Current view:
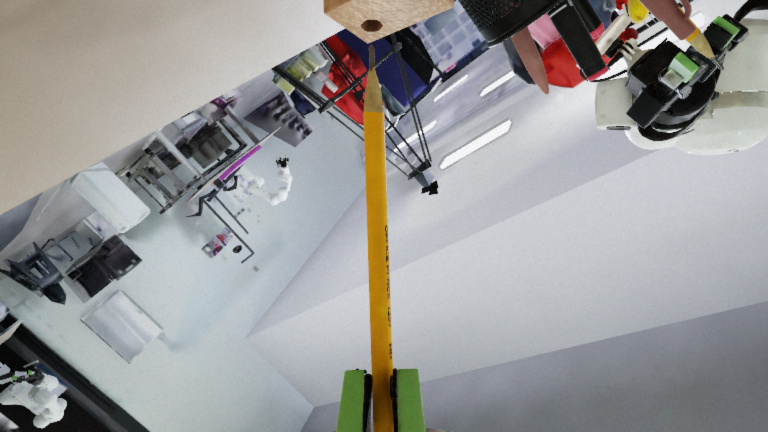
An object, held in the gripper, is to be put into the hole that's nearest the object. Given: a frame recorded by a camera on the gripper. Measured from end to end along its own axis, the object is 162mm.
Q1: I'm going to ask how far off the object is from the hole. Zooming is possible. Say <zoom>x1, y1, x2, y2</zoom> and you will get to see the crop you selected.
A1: <zoom>290, 0, 440, 150</zoom>
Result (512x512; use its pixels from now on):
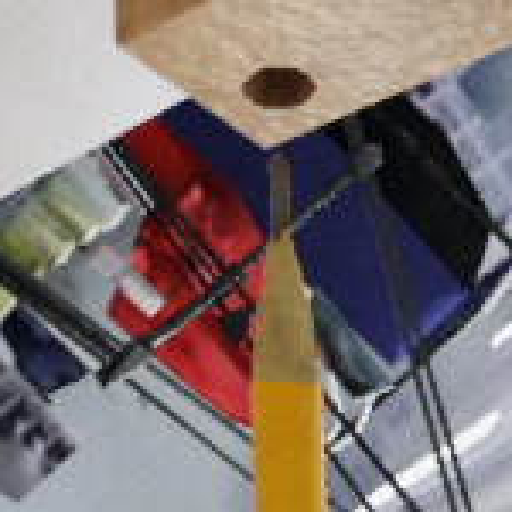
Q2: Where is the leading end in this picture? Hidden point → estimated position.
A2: (277, 152)
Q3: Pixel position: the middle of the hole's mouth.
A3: (279, 88)
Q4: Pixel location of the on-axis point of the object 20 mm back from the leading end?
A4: (284, 334)
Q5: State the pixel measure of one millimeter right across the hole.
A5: 9.2
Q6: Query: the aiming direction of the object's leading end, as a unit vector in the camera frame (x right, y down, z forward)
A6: [-0.03, -1.00, 0.08]
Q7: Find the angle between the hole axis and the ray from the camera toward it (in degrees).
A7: 58
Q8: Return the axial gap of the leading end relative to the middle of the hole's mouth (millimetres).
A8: 8.5
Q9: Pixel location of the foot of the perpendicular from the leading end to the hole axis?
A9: (281, 160)
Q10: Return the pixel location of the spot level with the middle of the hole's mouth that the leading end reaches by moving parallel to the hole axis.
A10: (275, 79)
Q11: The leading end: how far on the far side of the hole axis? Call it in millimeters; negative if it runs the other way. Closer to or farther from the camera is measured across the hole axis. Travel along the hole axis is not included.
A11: -1.7
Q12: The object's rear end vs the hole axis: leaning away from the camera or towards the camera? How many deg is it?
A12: 5 degrees away
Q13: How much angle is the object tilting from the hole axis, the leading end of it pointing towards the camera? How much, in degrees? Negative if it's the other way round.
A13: 5
